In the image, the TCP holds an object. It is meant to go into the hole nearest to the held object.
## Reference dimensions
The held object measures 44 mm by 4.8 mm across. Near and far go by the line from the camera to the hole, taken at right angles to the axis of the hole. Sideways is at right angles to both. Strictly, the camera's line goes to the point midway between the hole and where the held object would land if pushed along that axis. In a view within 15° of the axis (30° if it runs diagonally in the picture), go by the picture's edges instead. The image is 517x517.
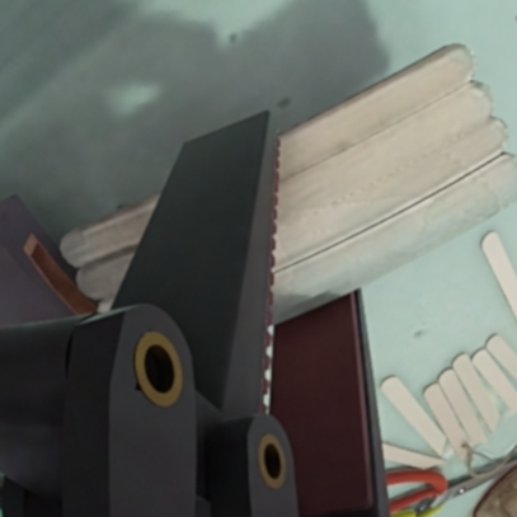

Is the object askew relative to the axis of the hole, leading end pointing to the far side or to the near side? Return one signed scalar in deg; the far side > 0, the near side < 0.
1
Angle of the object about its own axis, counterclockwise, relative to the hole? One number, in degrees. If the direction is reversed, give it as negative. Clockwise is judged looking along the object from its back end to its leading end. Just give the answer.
-17
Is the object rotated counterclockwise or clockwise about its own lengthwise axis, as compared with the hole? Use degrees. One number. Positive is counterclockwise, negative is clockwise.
-17
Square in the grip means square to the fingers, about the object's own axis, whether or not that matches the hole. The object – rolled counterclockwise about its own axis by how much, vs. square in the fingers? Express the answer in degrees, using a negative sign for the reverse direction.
-20
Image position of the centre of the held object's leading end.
[95, 307]
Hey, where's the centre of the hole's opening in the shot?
[87, 312]
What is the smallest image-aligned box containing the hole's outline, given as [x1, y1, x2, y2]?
[30, 244, 138, 364]
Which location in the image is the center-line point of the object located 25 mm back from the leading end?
[174, 278]
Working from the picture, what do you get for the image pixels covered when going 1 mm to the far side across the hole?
1.9
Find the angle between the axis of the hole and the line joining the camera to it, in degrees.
58
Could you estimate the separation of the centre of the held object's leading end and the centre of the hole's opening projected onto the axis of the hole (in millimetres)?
3
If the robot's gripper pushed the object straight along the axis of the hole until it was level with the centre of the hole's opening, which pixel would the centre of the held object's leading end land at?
[87, 310]
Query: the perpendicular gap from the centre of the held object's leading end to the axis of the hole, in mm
1
